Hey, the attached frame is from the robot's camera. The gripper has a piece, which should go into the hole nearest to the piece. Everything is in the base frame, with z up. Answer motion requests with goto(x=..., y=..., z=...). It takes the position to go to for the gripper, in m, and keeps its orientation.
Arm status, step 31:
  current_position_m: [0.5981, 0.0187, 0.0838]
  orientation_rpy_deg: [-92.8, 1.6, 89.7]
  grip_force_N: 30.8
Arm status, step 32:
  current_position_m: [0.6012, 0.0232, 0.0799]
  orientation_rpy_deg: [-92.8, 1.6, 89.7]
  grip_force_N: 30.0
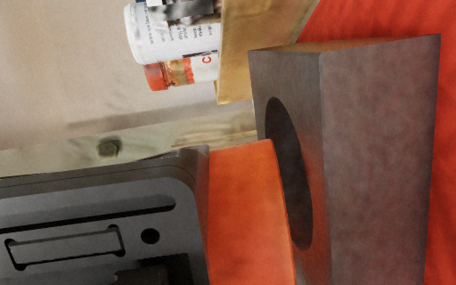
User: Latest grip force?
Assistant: 30.0 N
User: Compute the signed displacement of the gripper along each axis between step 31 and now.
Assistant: [0.0031, 0.0045, -0.0039]
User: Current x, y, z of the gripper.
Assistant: [0.6012, 0.0232, 0.0799]
